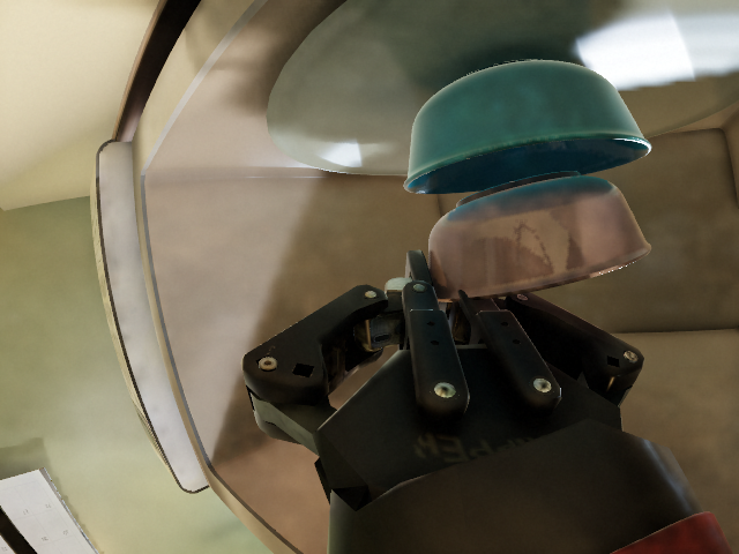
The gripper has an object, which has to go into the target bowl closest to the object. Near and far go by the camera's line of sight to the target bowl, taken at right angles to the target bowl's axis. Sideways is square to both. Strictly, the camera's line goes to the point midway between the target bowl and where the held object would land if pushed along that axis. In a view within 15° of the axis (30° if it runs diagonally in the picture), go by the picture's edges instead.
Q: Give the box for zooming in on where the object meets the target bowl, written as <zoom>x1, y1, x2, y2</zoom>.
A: <zoom>289, 0, 739, 450</zoom>
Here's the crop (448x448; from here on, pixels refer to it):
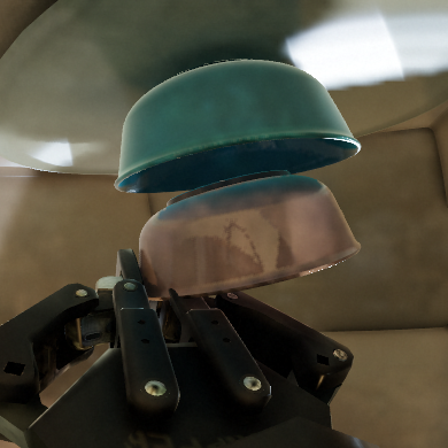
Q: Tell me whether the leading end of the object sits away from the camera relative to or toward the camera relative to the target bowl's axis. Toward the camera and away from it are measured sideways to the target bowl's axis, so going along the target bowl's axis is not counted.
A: away
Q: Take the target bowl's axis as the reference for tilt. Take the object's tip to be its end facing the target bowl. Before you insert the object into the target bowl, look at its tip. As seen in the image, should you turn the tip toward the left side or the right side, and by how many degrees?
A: The right side, 5.3 degrees
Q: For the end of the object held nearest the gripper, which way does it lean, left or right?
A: right
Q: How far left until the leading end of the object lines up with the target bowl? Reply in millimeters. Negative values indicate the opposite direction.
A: -6.6
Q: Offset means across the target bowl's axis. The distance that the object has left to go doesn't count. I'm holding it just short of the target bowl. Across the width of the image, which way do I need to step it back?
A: To the right.
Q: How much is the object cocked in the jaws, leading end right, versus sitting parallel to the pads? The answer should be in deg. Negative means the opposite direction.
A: -15.7
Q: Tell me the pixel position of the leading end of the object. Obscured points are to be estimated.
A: (228, 188)
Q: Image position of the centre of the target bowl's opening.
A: (238, 170)
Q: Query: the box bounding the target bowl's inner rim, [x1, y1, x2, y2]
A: [119, 137, 355, 192]
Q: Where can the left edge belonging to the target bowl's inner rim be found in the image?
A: (125, 191)
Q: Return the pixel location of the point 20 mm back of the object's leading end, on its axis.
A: (238, 227)
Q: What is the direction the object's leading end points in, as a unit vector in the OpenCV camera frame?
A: [-0.24, -0.97, -0.03]
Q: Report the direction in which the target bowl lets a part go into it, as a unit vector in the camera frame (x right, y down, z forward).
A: [-0.17, -0.98, -0.09]
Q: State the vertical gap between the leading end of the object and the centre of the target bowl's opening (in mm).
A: 6.3 mm
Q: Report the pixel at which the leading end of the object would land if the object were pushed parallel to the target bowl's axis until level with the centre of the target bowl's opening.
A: (225, 175)
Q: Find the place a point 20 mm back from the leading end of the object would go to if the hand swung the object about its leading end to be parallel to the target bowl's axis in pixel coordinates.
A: (234, 228)
